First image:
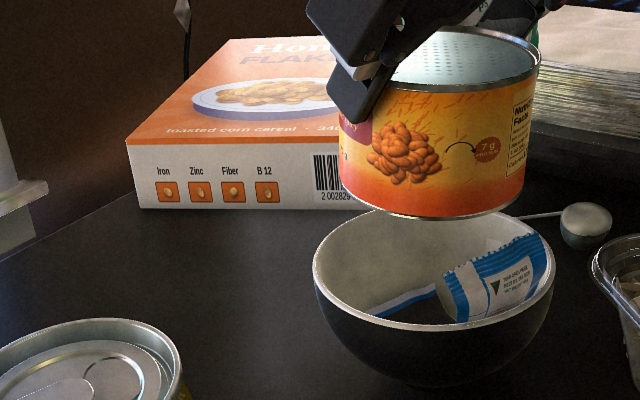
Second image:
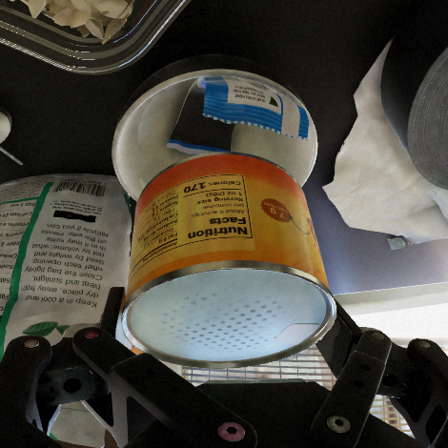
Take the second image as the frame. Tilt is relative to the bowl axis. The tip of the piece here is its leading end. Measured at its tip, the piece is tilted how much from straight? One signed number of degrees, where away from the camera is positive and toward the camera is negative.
+3.8°

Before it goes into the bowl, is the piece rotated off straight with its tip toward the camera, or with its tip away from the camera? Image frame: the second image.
It's rotated with its tip away from the camera.
